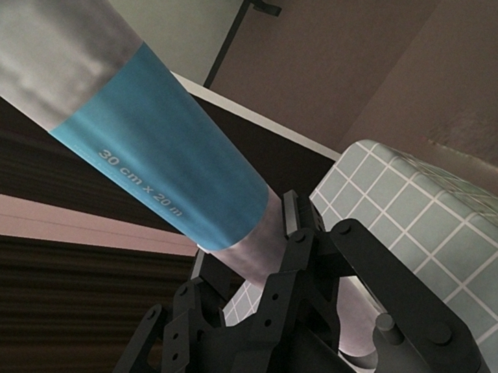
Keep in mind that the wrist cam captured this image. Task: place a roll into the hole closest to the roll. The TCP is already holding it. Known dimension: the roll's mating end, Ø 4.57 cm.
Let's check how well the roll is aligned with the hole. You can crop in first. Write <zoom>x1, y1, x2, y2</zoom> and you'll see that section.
<zoom>240, 153, 460, 373</zoom>
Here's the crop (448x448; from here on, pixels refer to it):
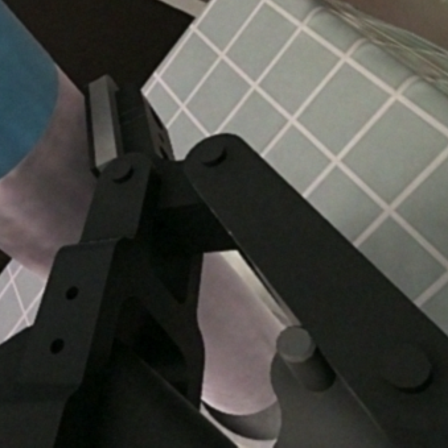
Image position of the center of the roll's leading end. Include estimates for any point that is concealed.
x=237, y=355
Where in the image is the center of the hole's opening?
x=251, y=372
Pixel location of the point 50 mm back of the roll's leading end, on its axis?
x=189, y=311
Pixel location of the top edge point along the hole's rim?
x=239, y=311
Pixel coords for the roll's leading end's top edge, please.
x=228, y=302
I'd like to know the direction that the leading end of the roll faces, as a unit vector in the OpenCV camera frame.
[0.56, 0.60, 0.58]
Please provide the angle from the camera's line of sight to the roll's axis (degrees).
25°
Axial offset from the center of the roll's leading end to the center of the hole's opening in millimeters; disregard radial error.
Hard to tell when looking along the axis: about 0 to 21 mm. A side view would settle it.
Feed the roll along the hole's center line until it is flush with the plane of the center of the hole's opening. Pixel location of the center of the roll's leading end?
x=239, y=363
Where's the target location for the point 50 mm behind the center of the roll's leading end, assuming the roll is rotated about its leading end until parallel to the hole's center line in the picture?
x=229, y=325
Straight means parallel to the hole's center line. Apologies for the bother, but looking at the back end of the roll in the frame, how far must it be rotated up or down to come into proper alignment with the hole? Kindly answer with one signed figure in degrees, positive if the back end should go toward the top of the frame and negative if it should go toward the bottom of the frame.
-7°
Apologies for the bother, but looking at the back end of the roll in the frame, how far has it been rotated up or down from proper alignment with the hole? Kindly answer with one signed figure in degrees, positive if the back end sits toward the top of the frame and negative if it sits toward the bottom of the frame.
+7°
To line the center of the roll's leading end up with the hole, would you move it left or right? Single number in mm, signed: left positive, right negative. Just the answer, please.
-5
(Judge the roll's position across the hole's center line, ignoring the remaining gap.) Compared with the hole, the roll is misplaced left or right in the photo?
Left
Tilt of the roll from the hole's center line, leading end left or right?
right
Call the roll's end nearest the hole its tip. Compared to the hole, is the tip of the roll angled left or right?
Right.
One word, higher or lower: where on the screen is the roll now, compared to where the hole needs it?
higher
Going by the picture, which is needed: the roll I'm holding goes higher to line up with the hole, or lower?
lower
